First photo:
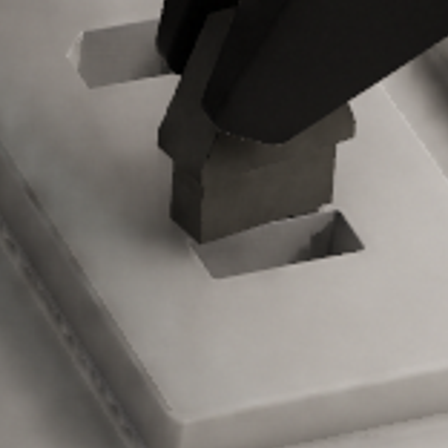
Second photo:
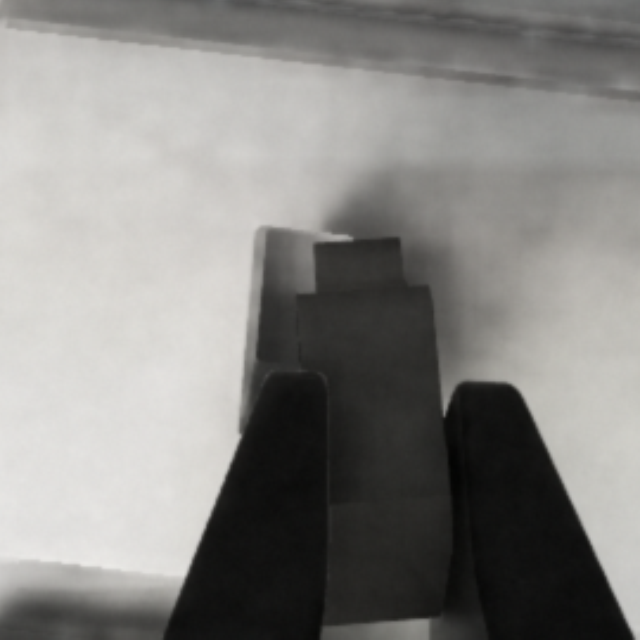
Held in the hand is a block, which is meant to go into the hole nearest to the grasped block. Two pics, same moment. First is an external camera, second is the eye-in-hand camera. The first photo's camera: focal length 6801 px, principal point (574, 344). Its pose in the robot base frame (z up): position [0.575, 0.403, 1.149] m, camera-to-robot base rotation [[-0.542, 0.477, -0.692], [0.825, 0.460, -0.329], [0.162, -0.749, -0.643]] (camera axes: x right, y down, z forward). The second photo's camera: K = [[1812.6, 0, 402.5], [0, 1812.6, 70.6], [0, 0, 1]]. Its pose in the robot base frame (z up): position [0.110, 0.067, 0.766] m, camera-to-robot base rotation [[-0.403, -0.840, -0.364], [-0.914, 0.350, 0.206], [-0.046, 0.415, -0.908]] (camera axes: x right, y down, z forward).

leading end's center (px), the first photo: (251, 209)
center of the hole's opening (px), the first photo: (276, 243)
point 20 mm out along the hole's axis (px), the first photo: (300, 110)
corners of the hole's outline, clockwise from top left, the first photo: (186, 237), (338, 208), (366, 249), (213, 279)
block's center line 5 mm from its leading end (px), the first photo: (253, 174)
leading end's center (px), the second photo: (361, 344)
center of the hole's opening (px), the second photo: (295, 339)
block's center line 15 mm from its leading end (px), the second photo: (373, 461)
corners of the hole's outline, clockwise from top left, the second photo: (256, 225), (355, 237), (331, 447), (238, 436)
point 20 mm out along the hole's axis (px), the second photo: (265, 501)
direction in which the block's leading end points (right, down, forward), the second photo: [-0.08, -0.41, 0.91]
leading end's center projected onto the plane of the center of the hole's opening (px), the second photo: (362, 336)
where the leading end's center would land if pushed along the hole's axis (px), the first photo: (250, 217)

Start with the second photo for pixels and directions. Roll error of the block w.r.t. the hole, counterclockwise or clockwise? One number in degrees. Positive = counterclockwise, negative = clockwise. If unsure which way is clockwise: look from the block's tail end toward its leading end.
8

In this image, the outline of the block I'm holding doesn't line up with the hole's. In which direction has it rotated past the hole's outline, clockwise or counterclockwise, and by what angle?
Counterclockwise, 8°.

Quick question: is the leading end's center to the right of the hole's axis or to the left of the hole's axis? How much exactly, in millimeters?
5.2 mm right

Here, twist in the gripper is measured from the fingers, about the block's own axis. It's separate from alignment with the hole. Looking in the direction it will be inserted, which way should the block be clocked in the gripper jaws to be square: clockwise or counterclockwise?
Clockwise

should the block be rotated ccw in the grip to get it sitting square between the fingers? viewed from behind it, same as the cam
no

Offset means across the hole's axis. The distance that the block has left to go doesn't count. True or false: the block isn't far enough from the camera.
True

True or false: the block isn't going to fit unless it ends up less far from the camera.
False

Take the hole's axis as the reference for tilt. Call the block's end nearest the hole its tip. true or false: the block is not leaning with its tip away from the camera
false

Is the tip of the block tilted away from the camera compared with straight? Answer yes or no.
yes
